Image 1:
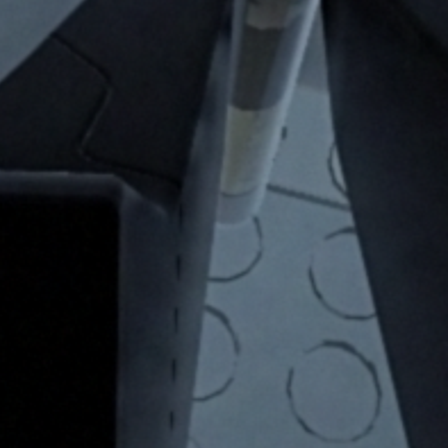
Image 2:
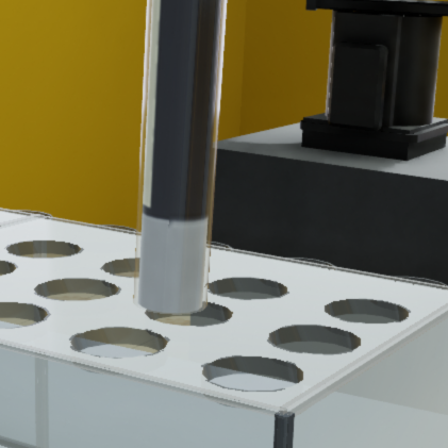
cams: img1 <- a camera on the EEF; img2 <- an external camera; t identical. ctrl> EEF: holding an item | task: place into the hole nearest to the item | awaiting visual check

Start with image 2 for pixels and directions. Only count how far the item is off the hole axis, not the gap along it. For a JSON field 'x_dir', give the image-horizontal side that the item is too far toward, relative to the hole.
left
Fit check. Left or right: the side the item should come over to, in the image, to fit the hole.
Right
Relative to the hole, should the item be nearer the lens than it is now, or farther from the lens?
Farther
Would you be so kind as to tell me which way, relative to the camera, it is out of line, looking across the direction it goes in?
Toward the camera
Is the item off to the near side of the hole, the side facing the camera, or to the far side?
near
